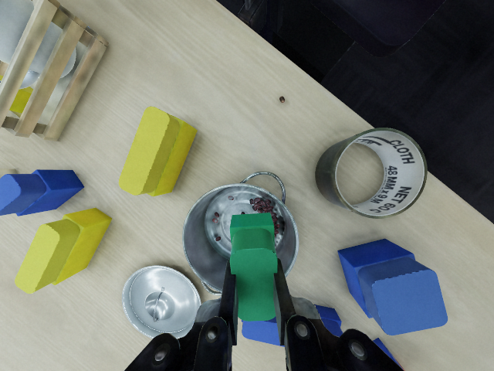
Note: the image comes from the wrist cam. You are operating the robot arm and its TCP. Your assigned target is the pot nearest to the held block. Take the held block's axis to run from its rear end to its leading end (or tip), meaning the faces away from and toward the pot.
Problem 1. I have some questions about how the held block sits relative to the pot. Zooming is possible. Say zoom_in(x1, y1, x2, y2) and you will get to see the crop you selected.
zoom_in(140, 110, 390, 360)
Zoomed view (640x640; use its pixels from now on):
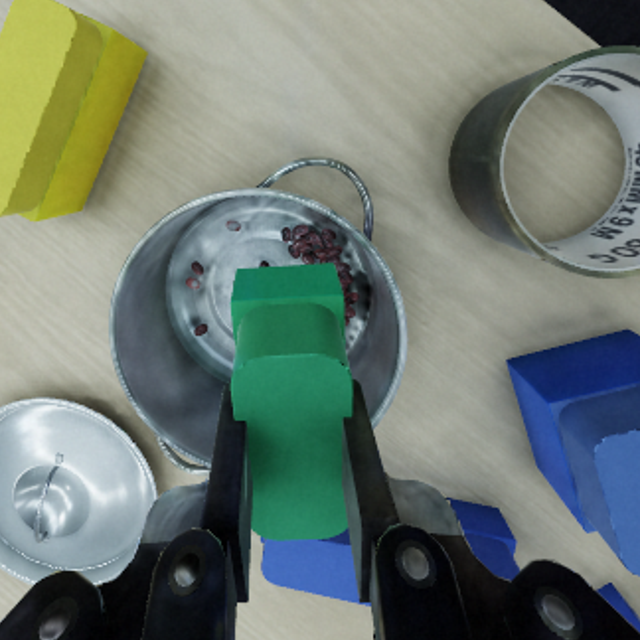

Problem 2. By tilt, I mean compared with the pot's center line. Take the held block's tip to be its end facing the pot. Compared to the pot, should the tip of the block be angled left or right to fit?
Right.

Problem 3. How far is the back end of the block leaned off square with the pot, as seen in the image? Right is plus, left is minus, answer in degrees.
7°

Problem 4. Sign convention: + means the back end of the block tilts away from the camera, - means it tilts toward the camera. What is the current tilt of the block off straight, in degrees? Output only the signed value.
+12

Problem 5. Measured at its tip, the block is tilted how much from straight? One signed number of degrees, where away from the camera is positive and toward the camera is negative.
-12°

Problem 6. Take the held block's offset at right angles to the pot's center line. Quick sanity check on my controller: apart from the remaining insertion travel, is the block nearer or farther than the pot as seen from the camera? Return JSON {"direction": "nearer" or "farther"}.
{"direction": "nearer"}

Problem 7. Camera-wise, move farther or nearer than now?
Farther
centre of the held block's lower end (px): (290, 349)
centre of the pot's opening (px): (253, 338)
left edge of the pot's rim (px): (114, 307)
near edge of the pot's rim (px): (280, 196)
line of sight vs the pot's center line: 26 deg
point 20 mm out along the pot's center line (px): (245, 363)
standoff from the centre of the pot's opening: 23 mm
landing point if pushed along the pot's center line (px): (292, 321)
